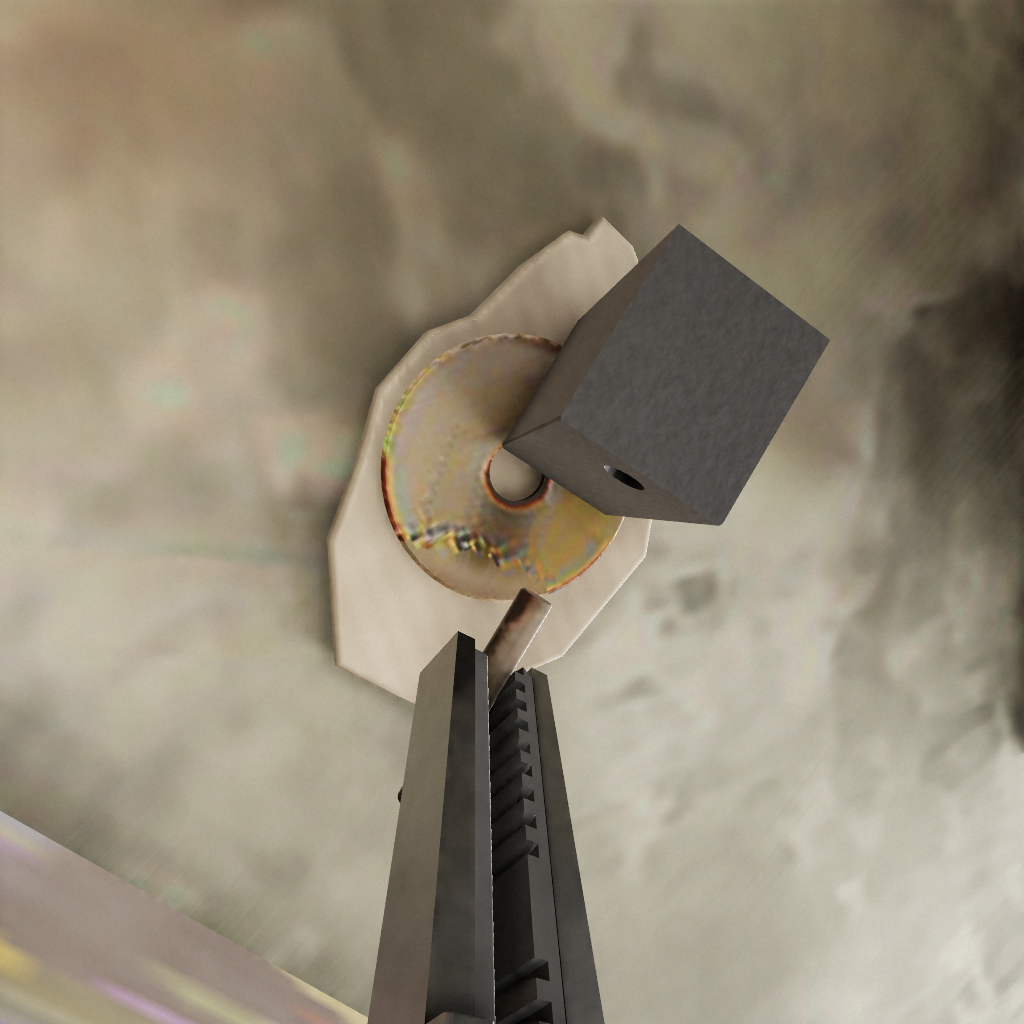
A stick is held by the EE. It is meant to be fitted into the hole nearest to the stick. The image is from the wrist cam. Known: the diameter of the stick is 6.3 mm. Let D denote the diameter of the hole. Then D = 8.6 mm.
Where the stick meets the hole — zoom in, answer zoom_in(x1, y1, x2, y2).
zoom_in(400, 340, 770, 710)
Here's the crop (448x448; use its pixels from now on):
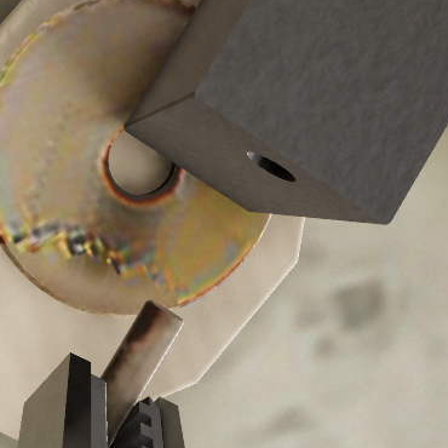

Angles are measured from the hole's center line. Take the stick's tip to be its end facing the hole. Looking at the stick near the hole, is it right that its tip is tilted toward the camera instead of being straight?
Yes

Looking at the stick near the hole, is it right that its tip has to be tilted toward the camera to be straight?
No

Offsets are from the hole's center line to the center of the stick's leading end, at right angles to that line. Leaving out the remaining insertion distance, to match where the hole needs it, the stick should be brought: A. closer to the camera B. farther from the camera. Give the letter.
B

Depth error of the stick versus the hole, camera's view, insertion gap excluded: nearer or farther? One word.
nearer
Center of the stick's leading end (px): [166, 310]
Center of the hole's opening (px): [271, 167]
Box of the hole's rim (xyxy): [247, 152, 295, 182]
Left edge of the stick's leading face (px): [147, 298]
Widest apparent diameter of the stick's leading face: 43 px
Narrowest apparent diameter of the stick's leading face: 4 px
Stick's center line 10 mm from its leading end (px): [131, 368]
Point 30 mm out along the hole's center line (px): [171, 333]
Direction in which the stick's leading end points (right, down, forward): [0.51, -0.86, -0.01]
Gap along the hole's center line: 27.3 mm
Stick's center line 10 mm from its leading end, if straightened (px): [130, 369]
